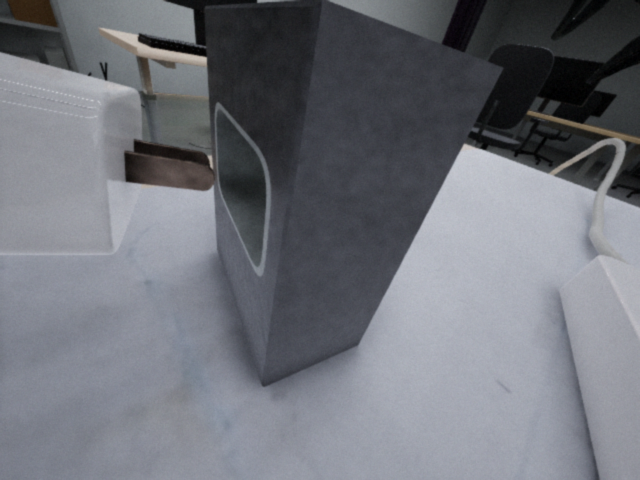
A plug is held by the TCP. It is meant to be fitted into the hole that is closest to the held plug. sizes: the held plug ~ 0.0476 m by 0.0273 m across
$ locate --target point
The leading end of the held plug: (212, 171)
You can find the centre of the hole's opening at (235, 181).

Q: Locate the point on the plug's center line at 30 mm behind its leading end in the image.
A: (47, 146)
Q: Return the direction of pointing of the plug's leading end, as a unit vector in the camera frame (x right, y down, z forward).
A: [0.86, 0.03, 0.50]
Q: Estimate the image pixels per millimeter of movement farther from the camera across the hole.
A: 0.8
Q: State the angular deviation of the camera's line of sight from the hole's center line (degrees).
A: 78°
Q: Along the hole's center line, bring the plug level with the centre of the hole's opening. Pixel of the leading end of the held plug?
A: (236, 171)
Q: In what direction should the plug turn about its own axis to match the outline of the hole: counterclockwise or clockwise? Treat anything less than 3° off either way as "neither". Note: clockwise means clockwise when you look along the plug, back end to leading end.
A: clockwise
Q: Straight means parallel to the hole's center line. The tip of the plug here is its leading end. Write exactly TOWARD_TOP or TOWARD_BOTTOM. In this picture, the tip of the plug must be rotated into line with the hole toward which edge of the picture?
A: TOWARD_TOP
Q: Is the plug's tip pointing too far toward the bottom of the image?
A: Yes
